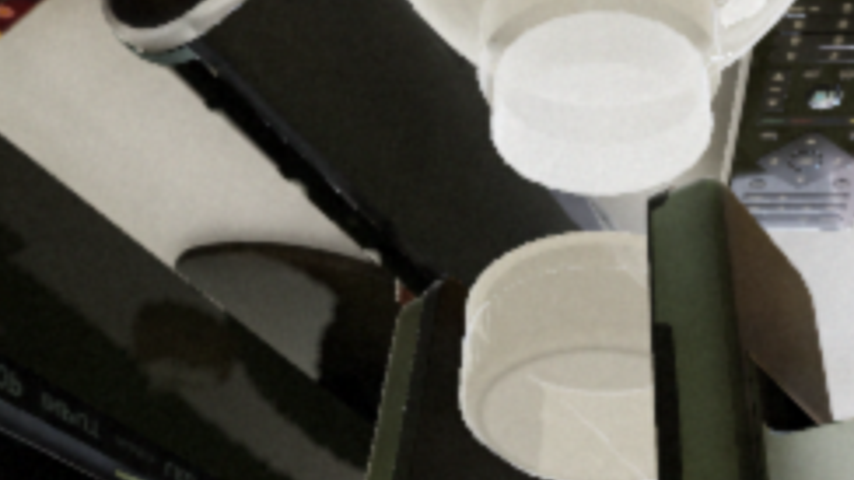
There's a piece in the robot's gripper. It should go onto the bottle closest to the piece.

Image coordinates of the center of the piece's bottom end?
[602, 320]
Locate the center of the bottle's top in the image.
[601, 134]
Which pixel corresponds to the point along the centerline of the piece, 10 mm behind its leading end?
[601, 407]
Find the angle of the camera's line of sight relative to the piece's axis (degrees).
53°
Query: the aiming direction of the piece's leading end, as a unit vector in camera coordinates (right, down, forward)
[0.04, -0.66, 0.75]
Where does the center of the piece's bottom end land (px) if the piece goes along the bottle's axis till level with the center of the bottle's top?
[601, 212]
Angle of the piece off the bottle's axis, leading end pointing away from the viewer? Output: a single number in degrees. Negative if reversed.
9
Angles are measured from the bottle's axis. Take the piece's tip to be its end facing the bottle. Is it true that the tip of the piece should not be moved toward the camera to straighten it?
No
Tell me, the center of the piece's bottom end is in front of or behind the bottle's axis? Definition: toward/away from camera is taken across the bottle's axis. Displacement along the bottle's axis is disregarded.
behind
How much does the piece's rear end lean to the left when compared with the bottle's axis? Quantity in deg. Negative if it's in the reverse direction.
1
